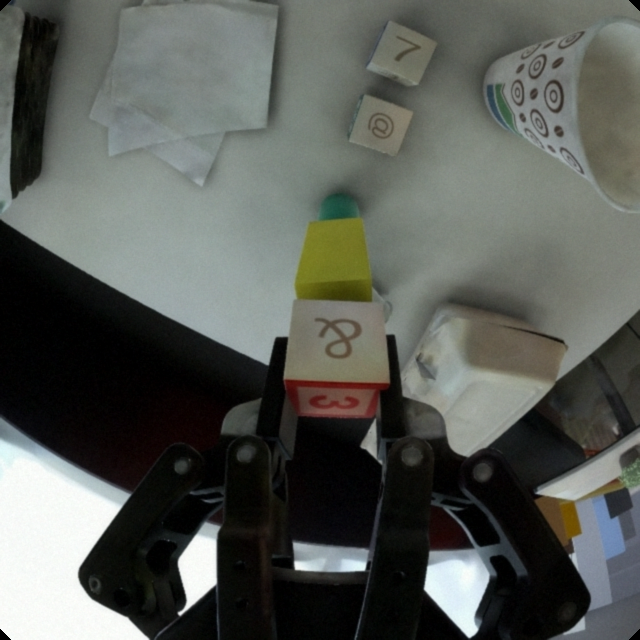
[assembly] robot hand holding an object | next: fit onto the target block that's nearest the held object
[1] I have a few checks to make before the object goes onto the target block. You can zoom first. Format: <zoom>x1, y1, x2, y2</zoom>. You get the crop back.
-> <zoom>240, 230, 430, 420</zoom>
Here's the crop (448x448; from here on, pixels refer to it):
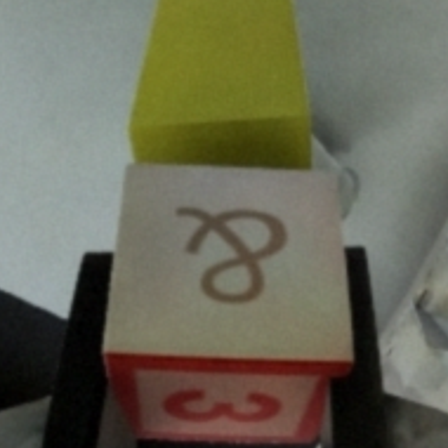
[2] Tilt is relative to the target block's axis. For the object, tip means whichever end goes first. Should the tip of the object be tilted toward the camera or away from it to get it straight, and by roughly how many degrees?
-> Away from the camera, 12°
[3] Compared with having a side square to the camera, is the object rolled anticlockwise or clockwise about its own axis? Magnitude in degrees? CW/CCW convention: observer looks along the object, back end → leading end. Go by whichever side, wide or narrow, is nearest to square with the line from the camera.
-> Clockwise, 3 deg
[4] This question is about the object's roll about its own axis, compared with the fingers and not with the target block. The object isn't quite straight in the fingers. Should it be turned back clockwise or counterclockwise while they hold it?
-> It should be turned back counterclockwise, 7 degrees.
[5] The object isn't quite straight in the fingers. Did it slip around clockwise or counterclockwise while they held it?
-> It slipped around clockwise, 7 degrees.
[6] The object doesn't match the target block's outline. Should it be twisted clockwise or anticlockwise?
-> anticlockwise
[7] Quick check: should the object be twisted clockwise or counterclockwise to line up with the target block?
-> counterclockwise
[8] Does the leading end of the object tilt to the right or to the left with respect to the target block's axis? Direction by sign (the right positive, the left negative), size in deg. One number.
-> -1
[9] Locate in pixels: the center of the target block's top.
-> (226, 193)
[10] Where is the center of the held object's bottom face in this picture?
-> (226, 227)
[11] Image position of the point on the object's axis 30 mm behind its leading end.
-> (222, 406)
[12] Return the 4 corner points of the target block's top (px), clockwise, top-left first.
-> (124, 127), (311, 114), (314, 252), (154, 260)
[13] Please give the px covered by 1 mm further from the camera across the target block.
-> 4.7
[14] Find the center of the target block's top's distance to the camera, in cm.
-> 11.9 cm
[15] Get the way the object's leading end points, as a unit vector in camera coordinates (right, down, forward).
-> [0.04, -0.80, 0.60]
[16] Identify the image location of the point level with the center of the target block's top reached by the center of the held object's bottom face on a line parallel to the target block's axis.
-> (227, 195)
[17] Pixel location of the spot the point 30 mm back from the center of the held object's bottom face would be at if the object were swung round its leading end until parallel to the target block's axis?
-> (220, 383)
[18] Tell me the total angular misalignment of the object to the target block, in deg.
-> 12 deg
